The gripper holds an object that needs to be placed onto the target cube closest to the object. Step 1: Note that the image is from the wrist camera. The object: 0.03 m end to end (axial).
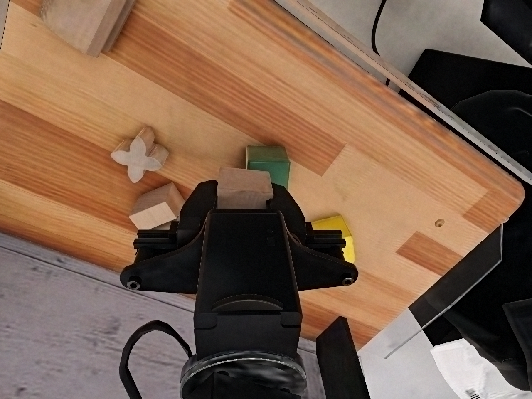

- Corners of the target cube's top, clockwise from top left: (247, 160), (291, 161), (286, 199), (246, 198)
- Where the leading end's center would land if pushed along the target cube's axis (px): (241, 177)

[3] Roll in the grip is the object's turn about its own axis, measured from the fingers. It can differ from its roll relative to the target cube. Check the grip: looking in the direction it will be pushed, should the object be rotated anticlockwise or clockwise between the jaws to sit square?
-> It should be rotated anticlockwise between the jaws.

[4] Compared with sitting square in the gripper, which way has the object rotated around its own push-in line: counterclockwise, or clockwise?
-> It has rotated clockwise, by 5 degrees.
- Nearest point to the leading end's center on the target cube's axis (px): (270, 193)
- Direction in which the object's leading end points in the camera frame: [-0.08, -0.48, 0.87]
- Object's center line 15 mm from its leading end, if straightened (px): (242, 202)

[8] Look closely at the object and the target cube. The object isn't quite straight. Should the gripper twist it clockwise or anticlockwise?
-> anticlockwise

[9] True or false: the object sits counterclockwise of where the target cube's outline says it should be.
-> False.

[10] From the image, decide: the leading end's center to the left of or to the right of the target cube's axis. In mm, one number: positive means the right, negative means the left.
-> -17.3
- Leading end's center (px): (242, 189)

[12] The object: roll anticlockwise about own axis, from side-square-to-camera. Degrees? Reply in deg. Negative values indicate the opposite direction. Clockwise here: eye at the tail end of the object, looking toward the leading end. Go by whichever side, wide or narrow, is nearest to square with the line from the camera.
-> -8
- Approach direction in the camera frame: [-0.08, -0.50, 0.86]

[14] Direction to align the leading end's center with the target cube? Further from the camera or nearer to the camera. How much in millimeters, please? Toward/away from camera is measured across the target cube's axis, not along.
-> 4.8 mm further

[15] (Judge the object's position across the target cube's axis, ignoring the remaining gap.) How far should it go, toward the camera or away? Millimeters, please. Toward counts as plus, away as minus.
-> -4.8 mm
